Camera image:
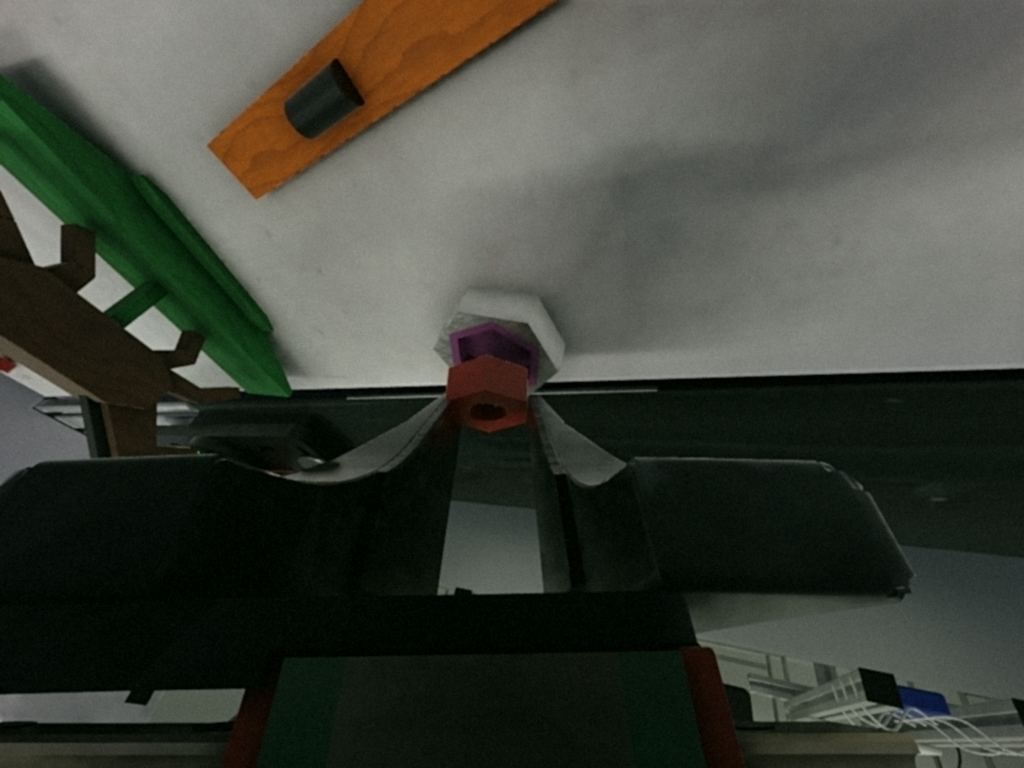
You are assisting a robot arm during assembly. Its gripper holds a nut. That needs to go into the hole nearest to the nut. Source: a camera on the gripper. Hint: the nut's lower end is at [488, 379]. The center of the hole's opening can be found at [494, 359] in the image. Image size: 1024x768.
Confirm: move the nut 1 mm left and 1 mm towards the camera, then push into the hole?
No. That move goes the wrong way. Tilt the nut's back end 14.6 deg left and 3.8 deg towards the camera, pivoting on its leading end. Shift the nut 1 mm left and 1 mm away from the camera. Then guide it straight in.
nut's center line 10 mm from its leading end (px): [487, 403]
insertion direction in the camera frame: [0.23, -0.76, 0.61]
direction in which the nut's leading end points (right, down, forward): [0.00, -0.85, 0.52]
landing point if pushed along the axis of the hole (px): [496, 359]
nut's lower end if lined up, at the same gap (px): [486, 380]
